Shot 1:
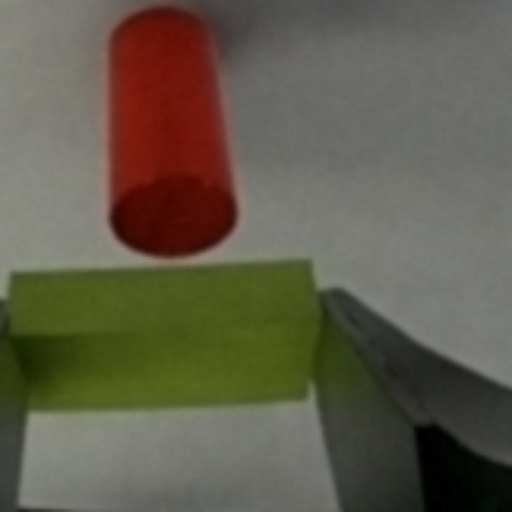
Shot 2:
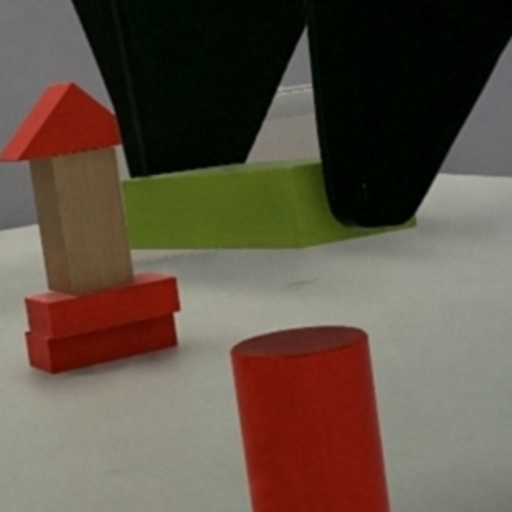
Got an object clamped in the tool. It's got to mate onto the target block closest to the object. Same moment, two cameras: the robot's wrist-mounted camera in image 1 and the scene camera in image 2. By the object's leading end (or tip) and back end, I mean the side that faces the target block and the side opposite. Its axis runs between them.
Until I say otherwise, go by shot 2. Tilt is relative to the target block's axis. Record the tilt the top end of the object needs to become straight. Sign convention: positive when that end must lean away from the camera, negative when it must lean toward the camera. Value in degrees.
-3°

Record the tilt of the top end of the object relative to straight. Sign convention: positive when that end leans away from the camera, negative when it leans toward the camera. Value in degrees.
3°

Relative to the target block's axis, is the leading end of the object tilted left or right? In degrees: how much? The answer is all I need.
Left, 1 degree

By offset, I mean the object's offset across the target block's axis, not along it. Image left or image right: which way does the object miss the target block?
Image left

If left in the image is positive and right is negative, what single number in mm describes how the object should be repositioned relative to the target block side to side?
-3.3 mm
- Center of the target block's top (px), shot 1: (174, 221)
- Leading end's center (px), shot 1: (163, 310)
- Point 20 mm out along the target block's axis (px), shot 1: (181, 310)
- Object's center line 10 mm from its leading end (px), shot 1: (164, 358)
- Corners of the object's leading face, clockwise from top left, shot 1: (9, 270), (311, 257), (299, 342), (32, 353)
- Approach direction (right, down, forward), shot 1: [-0.07, -0.70, 0.71]
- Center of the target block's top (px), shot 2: (298, 340)
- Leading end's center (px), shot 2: (265, 239)
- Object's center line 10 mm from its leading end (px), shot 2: (258, 182)
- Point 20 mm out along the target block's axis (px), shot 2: (283, 229)
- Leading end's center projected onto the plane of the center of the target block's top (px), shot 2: (279, 341)
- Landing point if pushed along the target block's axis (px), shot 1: (157, 228)
